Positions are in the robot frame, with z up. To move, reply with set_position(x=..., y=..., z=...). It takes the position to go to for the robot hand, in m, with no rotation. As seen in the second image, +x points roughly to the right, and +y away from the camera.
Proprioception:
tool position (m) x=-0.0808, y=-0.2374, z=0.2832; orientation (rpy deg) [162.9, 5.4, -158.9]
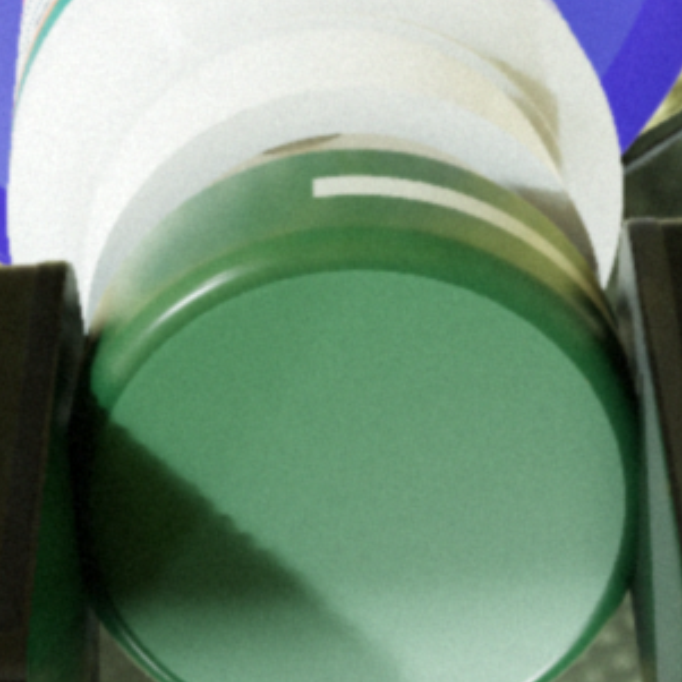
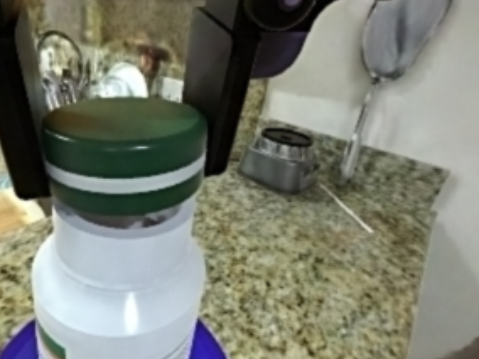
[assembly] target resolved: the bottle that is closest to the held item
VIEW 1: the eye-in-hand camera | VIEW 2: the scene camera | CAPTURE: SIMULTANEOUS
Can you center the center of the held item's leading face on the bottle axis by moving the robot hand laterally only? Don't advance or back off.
set_position(x=-0.0811, y=-0.2355, z=0.2832)
